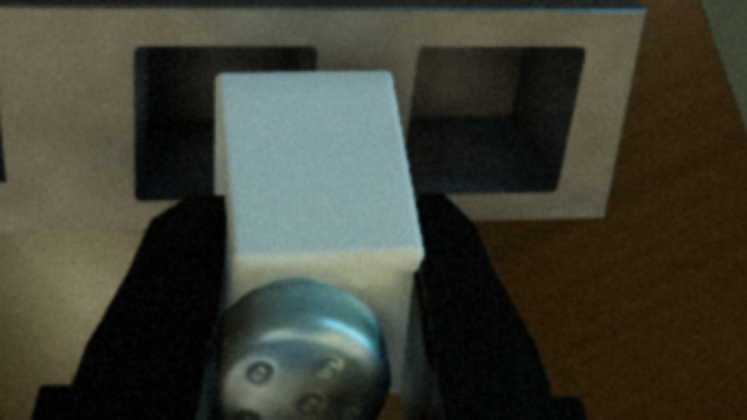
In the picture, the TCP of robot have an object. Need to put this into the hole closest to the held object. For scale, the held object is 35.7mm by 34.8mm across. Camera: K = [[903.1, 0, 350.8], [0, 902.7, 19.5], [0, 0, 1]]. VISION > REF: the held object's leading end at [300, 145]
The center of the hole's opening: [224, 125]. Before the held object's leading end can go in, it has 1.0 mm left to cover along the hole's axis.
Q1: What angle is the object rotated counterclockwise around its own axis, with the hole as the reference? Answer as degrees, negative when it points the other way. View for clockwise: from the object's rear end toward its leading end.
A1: +1
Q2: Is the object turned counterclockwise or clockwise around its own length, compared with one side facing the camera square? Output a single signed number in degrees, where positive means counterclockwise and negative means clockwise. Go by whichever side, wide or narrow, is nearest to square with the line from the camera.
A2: -6
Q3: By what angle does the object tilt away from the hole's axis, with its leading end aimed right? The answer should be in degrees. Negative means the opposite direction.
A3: +1
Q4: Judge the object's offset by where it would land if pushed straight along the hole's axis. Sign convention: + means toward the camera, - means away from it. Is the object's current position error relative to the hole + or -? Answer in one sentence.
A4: The error is -.
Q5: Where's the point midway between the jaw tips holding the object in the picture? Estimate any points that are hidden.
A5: [313, 234]
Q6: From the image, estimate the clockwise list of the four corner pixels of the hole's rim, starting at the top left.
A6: [129, 45], [316, 46], [309, 197], [135, 201]
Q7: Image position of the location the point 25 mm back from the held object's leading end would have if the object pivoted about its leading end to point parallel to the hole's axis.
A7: [311, 217]
